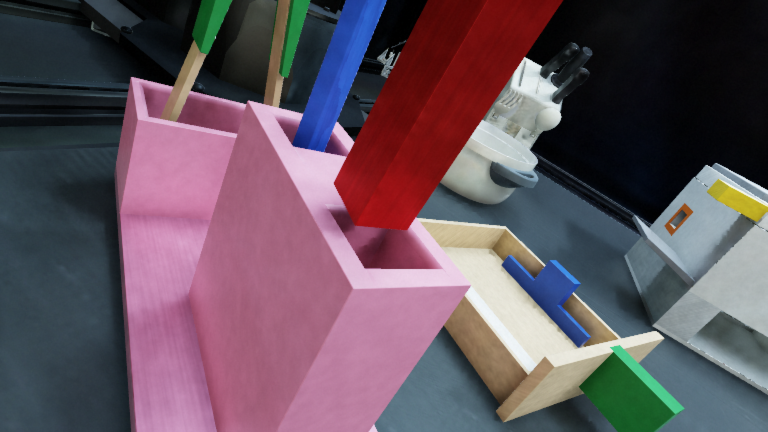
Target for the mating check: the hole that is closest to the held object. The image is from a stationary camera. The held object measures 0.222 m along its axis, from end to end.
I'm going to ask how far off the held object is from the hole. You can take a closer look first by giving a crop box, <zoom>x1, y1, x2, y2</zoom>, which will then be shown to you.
<zoom>170, 0, 490, 320</zoom>
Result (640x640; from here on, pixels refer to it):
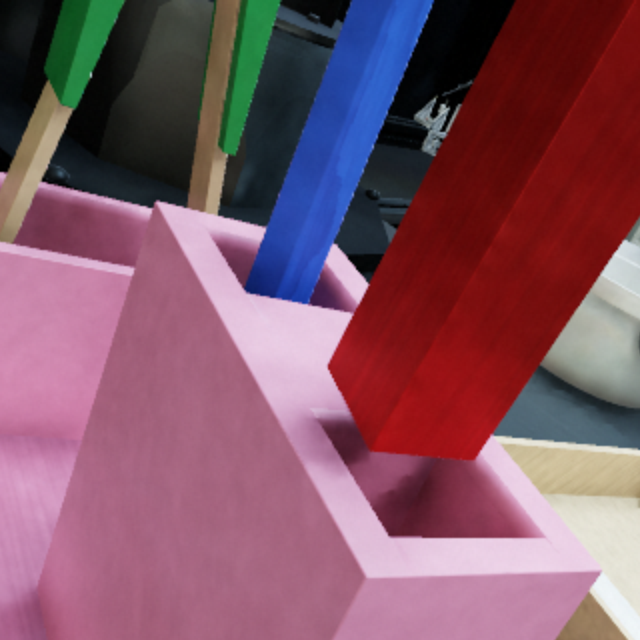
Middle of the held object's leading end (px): (399, 414)
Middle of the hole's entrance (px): (427, 472)
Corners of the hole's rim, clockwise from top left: (315, 410), (455, 425), (541, 535), (391, 534)
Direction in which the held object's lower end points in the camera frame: [-0.46, 0.73, 0.50]
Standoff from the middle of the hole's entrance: 4.5 mm
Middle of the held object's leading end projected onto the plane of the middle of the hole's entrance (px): (384, 444)

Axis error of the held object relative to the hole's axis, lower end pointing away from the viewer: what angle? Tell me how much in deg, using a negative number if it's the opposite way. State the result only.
4

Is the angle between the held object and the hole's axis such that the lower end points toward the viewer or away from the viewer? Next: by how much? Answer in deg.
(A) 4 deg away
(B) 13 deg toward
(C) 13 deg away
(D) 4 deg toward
A

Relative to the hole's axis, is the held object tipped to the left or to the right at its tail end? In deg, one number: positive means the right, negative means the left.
4

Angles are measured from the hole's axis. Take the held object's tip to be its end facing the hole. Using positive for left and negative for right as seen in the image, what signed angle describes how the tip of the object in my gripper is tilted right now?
4°

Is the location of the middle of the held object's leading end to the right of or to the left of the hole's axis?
Left

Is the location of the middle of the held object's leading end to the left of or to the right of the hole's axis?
Left
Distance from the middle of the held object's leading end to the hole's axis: 6.3 mm
